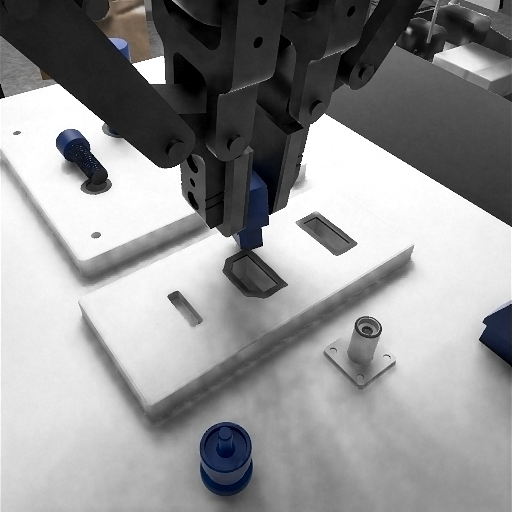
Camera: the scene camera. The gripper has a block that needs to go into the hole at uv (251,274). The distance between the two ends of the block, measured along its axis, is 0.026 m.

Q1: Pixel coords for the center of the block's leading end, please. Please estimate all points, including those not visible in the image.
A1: [244, 236]
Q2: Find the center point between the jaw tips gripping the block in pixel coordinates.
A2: [241, 192]
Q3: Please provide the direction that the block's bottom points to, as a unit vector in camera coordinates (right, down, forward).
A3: [0.07, 0.76, 0.65]
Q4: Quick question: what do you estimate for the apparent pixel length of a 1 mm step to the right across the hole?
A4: 2.8
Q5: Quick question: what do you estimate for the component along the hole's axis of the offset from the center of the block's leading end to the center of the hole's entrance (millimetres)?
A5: 5.7
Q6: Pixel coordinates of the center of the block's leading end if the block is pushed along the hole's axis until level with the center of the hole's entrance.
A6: [244, 247]
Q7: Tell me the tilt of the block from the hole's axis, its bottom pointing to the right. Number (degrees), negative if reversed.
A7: 5.4
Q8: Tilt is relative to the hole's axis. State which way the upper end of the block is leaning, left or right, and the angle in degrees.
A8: Left, 5.4 degrees
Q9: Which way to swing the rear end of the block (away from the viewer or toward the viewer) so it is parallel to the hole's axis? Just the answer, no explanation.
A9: toward
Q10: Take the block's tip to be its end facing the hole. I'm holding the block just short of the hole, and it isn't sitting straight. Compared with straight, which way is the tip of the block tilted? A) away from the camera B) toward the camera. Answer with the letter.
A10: B
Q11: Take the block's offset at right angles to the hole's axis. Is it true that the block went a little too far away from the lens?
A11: Yes
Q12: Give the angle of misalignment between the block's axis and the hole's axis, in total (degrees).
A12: 6.8
